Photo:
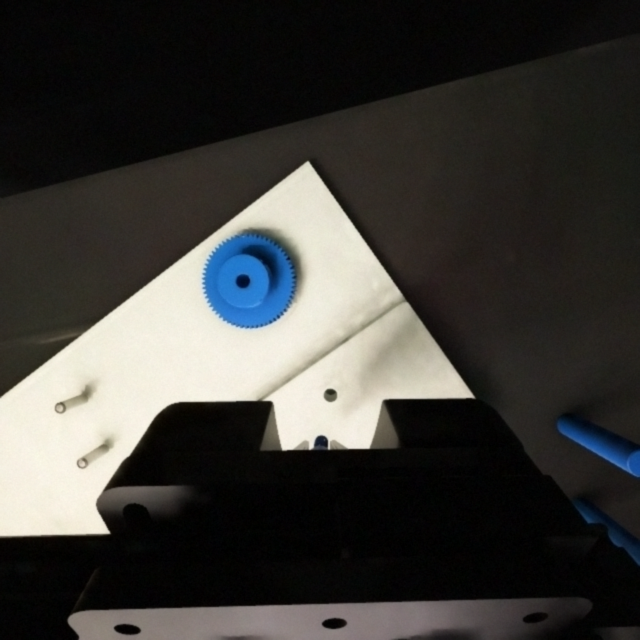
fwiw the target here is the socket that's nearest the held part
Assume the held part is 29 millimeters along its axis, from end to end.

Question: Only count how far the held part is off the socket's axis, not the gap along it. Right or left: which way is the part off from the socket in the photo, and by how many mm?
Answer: Left, 3.8 mm
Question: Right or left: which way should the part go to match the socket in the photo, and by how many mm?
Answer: Right, 3.8 mm
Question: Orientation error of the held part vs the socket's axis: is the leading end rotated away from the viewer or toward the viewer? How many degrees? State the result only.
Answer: away, 5°
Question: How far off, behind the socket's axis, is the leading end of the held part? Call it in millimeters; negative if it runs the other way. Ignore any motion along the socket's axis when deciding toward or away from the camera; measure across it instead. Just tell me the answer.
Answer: +21.8
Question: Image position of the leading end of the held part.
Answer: (321, 441)
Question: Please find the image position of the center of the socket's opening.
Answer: (330, 395)
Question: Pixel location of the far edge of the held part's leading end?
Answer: (321, 448)
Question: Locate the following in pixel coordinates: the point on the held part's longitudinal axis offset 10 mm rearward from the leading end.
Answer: (320, 449)
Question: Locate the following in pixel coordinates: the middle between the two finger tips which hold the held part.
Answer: (318, 447)
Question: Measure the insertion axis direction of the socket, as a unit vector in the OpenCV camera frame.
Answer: [0.05, -0.07, 1.00]
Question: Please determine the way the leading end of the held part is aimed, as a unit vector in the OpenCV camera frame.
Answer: [0.04, 0.02, 1.00]
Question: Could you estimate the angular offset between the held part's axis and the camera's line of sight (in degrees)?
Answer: 22°
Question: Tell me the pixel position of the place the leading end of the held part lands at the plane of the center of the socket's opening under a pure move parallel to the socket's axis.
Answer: (322, 427)
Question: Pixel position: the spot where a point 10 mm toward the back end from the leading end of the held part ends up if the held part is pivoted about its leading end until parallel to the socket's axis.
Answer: (320, 450)
